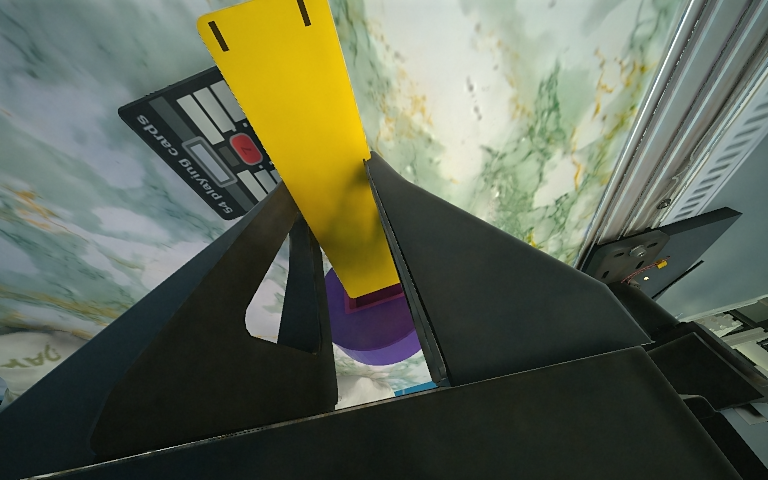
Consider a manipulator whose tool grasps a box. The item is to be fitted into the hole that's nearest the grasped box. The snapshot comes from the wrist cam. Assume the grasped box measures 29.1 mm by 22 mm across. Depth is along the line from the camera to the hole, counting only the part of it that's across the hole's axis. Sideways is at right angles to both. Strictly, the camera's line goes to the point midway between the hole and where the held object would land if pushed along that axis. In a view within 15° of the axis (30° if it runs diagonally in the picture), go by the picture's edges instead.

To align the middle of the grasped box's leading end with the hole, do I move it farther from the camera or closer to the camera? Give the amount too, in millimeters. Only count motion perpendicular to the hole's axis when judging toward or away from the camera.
farther, 6.4 mm
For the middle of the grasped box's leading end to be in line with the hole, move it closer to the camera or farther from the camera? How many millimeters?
farther, 6.4 mm
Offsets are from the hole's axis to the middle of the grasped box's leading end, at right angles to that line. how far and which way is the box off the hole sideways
2.6 mm right
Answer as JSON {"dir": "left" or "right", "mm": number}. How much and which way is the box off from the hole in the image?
{"dir": "right", "mm": 2.6}
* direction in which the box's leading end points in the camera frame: [0.23, 0.73, 0.64]
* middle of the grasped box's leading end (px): [374, 275]
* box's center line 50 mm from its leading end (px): [341, 195]
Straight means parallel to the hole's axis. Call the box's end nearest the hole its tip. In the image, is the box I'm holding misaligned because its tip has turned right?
No
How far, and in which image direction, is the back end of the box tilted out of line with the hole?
5° to the right
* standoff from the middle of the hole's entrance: 13.4 mm
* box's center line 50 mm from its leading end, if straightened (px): [332, 200]
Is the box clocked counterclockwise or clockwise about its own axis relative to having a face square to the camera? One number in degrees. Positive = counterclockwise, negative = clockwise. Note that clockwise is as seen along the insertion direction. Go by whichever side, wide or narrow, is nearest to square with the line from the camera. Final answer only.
-5
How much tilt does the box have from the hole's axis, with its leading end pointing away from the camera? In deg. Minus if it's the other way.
-1
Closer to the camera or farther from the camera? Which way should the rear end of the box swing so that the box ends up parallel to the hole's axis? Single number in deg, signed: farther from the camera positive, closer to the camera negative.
-1
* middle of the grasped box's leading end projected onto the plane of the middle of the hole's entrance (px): [381, 289]
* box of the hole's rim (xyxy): [347, 260, 403, 310]
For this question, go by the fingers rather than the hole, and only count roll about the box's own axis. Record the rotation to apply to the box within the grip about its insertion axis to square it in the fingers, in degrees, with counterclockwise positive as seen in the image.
-6°
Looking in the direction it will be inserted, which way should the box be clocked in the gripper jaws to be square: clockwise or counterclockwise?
Clockwise
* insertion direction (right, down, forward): [0.30, 0.69, 0.66]
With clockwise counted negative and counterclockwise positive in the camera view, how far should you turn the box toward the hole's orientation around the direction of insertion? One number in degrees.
-4°
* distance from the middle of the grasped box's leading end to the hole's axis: 6.9 mm
